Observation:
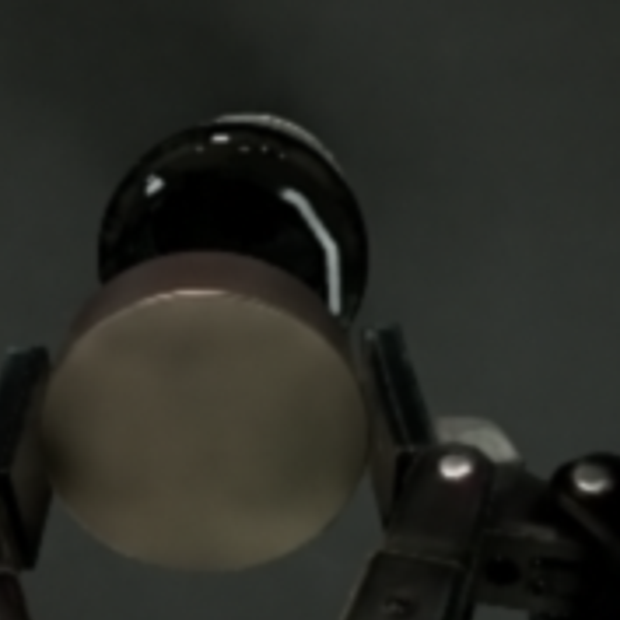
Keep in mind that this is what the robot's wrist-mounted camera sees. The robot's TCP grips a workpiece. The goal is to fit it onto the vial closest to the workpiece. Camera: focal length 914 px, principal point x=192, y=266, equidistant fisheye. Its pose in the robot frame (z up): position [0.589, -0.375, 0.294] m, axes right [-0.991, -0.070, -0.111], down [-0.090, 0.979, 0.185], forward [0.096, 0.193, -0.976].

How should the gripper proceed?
Swing the workpiece's rear end 4.4 degrees left and 11.0 degrees up in the image, pivoting on its leading end. Move the workpiece 1 mm right and 14 mm up in the image. Then guide it straight on.

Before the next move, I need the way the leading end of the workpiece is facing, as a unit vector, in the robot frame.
[0.09, -0.18, -0.98]

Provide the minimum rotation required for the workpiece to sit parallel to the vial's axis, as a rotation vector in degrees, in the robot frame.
[11, 5, 0]

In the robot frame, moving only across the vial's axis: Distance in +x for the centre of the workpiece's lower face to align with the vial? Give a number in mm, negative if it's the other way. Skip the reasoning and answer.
0

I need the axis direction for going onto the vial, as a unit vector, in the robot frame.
[0.00, 0.00, -1.00]
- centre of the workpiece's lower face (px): x=205, y=392
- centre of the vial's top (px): x=222, y=285
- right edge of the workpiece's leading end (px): x=356, y=390
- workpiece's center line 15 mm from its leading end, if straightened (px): x=196, y=421
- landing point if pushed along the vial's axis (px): x=217, y=353
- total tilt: 11.9 degrees
